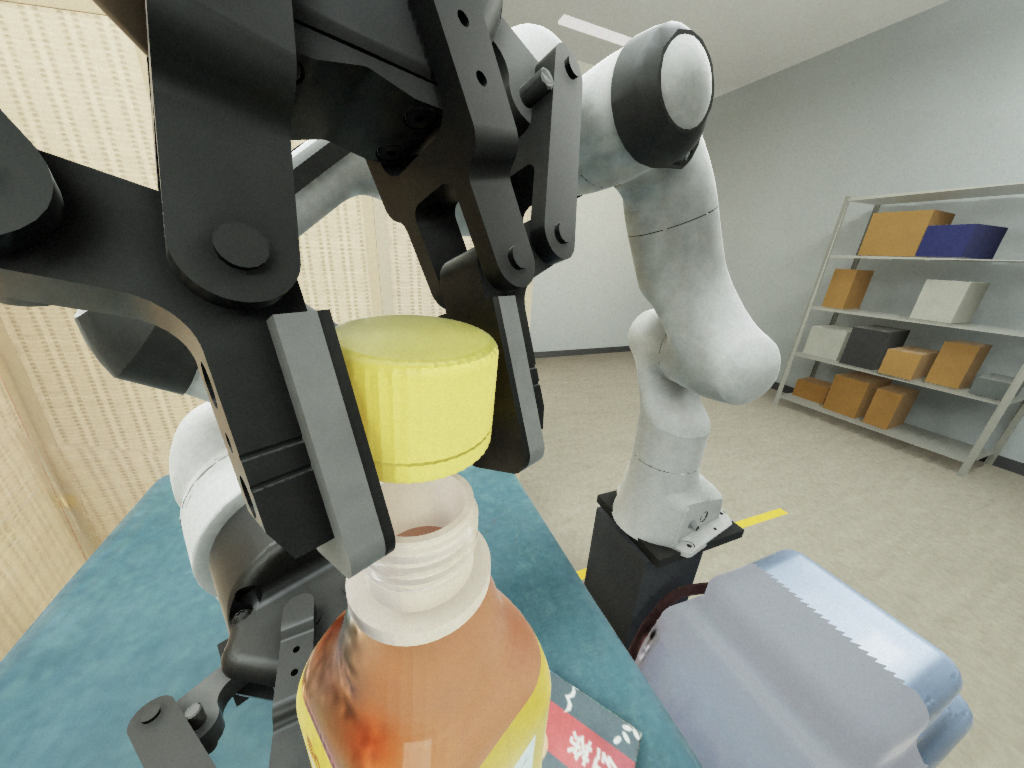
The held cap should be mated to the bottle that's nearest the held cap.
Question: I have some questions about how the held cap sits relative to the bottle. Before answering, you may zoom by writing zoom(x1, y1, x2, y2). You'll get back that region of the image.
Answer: zoom(170, 270, 530, 630)
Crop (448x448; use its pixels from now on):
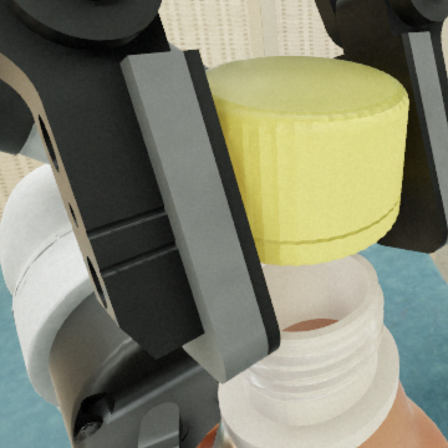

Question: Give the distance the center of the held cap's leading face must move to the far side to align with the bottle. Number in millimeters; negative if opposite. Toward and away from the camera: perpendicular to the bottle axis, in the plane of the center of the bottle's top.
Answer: 0.1

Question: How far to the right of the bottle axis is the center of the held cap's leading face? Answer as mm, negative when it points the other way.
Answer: 0.3

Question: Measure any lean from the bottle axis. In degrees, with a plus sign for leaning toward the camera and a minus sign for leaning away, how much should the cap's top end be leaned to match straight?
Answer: -5°

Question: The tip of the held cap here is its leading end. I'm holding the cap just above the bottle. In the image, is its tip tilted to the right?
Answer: No

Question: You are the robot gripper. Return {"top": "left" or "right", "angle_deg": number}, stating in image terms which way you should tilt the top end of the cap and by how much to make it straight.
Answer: {"top": "left", "angle_deg": 3}
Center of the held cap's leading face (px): [305, 204]
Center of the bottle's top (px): [308, 285]
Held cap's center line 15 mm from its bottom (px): [304, 120]
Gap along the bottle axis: 16.4 mm
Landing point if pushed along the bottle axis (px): [310, 285]
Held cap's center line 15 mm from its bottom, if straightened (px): [300, 117]
